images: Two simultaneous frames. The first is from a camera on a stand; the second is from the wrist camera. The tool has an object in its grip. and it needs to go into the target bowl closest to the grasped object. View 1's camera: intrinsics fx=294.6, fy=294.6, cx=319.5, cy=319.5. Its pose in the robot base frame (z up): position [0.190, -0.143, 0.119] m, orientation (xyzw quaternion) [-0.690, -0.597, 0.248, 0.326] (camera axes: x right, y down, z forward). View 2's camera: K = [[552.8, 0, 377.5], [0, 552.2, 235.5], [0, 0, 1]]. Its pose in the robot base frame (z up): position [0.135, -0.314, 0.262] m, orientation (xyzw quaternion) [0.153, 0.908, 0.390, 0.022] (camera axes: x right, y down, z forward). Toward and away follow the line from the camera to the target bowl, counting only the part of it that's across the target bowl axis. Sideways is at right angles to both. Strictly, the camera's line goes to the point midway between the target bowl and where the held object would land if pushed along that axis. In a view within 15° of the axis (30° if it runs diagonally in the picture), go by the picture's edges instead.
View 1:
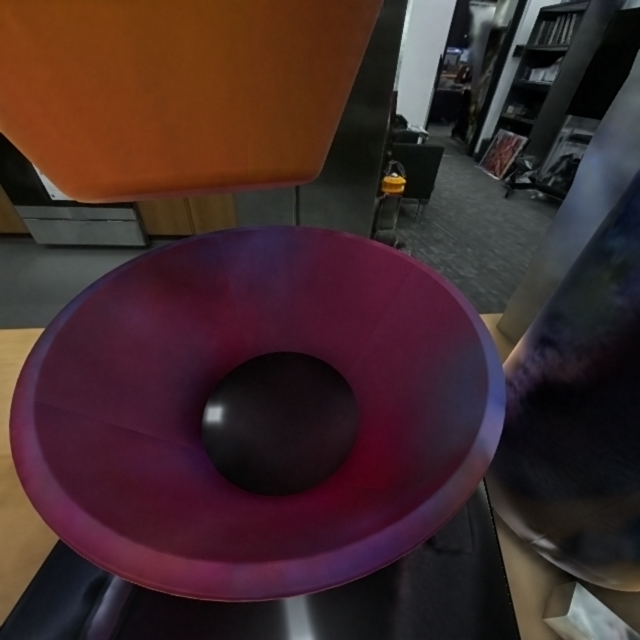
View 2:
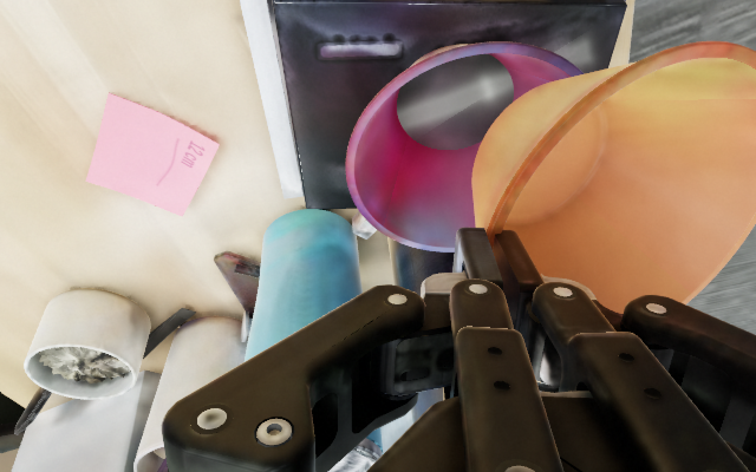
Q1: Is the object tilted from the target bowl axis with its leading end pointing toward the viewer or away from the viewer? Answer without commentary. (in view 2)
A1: away
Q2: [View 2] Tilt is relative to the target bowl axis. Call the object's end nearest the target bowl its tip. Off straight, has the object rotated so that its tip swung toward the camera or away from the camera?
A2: Away from the camera
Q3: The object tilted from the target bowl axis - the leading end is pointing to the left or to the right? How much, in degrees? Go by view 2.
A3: left, 20°
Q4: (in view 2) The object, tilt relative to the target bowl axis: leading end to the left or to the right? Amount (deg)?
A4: left, 20°
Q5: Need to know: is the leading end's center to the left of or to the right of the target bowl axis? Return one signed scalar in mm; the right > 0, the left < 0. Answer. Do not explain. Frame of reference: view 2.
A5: +26.5
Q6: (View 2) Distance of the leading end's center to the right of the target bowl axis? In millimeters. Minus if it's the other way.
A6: +26.5
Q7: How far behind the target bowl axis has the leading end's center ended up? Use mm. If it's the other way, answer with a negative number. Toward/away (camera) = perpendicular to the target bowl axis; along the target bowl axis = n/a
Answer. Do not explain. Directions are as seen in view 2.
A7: -14.0
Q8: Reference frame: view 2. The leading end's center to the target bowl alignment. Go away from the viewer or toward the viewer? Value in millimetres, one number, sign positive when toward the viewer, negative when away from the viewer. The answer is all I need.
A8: -14.0
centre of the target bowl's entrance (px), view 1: [280, 313]
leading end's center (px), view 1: [208, 192]
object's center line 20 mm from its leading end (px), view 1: [189, 108]
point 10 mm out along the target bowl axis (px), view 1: [278, 284]
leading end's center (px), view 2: [539, 156]
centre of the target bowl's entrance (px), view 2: [474, 165]
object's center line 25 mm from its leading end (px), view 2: [578, 184]
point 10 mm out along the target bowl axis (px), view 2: [479, 179]
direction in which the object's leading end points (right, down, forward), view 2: [-0.36, -0.53, 0.76]
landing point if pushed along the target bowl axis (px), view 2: [522, 120]
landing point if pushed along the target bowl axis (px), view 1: [223, 270]
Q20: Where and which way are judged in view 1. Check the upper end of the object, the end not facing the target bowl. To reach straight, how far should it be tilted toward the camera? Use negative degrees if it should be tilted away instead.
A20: 20°
